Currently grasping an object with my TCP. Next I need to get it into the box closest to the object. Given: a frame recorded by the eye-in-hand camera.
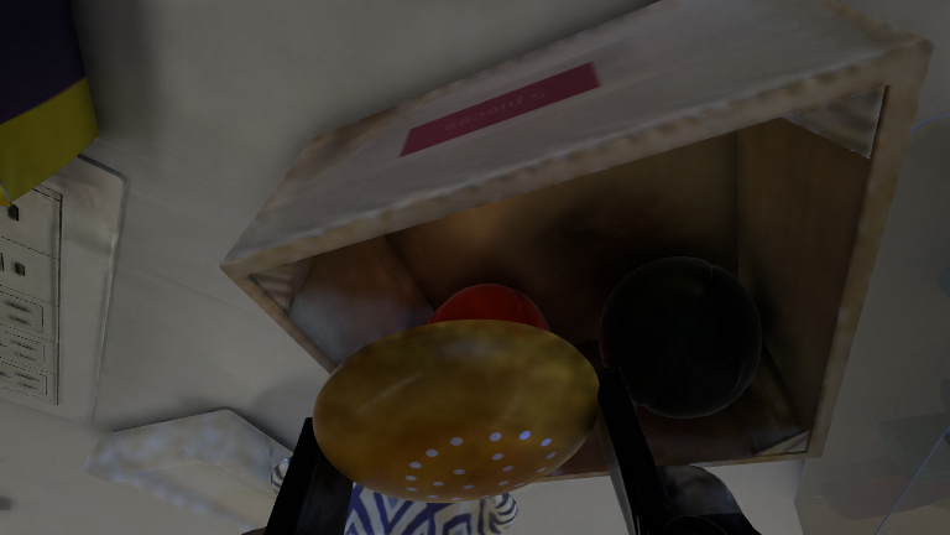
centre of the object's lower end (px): (459, 402)
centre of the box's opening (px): (571, 377)
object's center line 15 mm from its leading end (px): (464, 459)
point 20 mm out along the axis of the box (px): (579, 448)
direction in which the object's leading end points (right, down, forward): [-0.11, -0.68, 0.72]
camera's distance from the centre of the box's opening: 12.6 cm
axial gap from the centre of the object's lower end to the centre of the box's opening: 9 mm
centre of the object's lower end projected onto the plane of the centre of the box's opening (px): (462, 373)
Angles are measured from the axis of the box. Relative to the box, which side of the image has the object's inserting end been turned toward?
Left
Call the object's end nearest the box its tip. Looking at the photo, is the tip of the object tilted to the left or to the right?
To the left.
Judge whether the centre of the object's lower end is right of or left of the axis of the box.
left
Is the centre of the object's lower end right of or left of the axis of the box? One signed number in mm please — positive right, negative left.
-30
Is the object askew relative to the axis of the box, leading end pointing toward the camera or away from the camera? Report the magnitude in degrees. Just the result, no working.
toward, 1.6°
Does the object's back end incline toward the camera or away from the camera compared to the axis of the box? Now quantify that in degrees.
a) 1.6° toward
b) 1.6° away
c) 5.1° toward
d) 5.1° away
b
